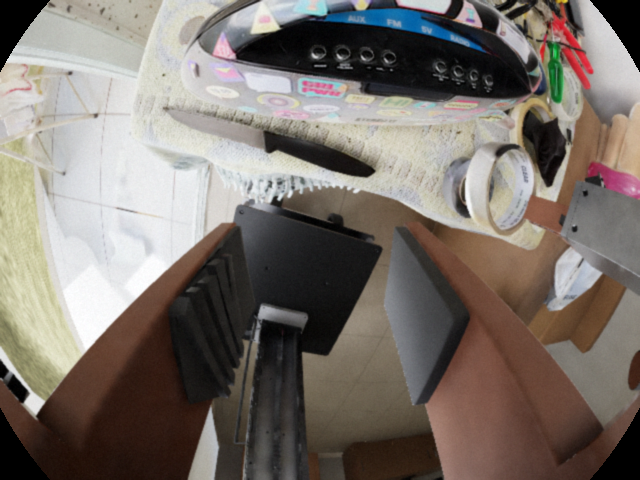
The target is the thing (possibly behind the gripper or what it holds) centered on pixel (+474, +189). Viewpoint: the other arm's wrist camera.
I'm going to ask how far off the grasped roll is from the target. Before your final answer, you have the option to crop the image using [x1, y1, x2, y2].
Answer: [380, 110, 550, 280]
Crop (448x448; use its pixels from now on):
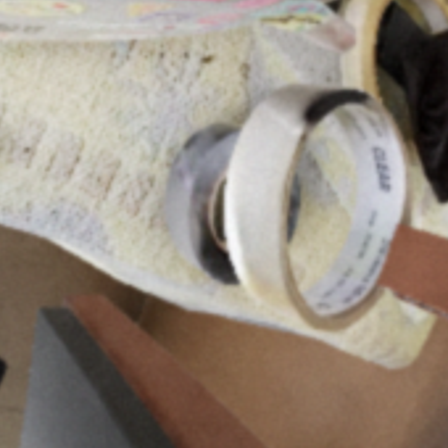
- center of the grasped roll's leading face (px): (302,197)
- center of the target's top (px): (248,209)
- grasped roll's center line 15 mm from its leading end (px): (329,204)
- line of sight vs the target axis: 41 degrees
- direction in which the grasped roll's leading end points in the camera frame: [-0.20, -0.34, 0.92]
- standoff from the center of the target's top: 3.09 cm
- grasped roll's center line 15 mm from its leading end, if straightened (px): (326,206)

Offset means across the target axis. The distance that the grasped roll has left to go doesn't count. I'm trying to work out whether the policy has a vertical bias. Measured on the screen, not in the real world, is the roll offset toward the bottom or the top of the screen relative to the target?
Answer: Top

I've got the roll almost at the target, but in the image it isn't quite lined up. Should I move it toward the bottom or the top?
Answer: bottom

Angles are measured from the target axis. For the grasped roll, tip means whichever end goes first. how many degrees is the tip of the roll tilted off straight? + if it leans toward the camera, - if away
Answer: +6°

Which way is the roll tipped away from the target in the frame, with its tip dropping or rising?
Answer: dropping

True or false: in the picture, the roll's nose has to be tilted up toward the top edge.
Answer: True
